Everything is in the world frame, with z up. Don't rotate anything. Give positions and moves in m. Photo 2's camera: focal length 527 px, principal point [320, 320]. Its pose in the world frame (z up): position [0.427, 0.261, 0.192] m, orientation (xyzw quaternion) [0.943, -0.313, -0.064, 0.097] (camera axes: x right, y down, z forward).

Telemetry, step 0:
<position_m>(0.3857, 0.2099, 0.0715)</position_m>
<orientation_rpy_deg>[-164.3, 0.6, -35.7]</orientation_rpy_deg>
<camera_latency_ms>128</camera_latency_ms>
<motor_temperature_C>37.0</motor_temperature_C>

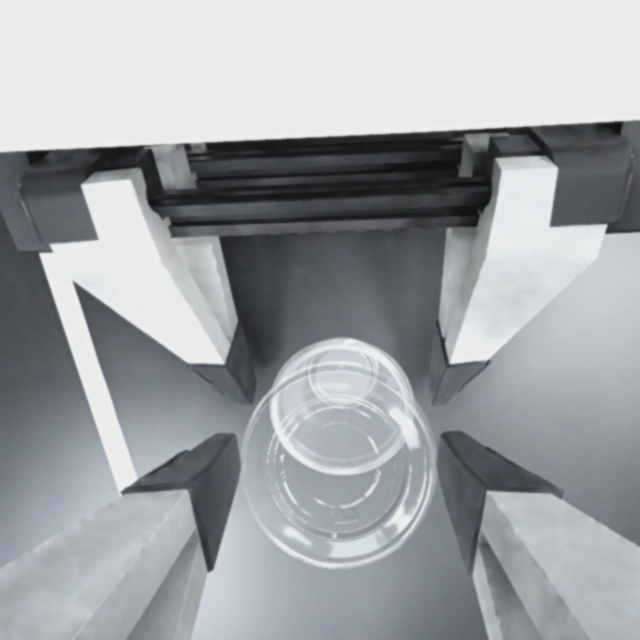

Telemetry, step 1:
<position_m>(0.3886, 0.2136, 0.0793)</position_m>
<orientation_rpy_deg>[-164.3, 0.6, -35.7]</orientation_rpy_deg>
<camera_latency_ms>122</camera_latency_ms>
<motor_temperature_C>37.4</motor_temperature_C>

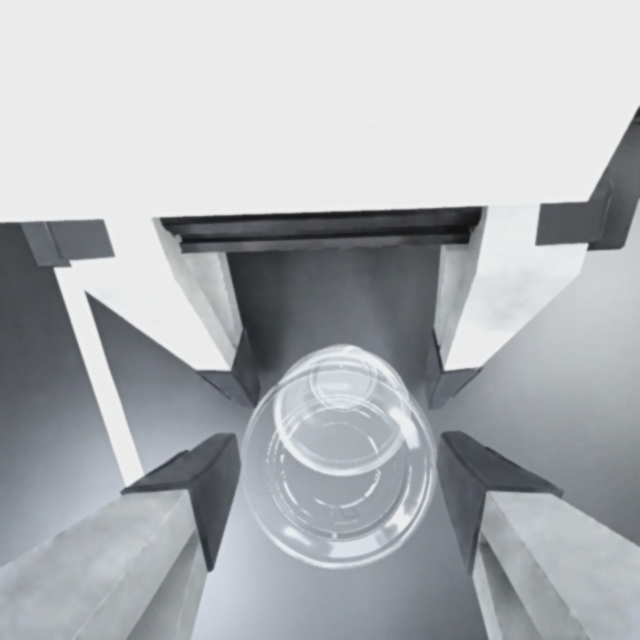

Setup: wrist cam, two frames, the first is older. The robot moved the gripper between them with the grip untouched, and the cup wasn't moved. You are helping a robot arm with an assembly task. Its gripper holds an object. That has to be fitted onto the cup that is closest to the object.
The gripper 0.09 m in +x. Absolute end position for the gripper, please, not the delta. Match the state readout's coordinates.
(0.4786, 0.2136, 0.0793)
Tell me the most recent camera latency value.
122 ms
